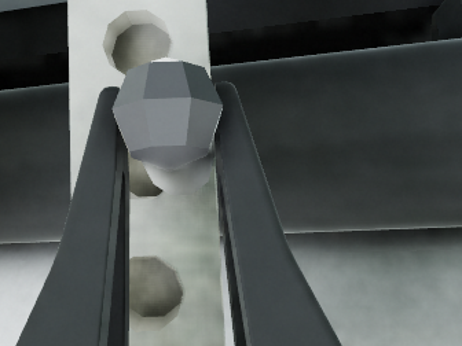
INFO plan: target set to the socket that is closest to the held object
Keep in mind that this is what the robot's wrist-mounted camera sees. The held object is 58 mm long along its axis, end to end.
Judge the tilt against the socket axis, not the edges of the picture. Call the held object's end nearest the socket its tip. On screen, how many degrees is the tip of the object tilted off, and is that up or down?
9°, down

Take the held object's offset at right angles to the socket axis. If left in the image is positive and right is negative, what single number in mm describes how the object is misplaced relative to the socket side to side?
-10 mm

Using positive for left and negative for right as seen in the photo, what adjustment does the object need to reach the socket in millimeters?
+10 mm

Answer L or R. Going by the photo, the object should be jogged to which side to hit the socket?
L
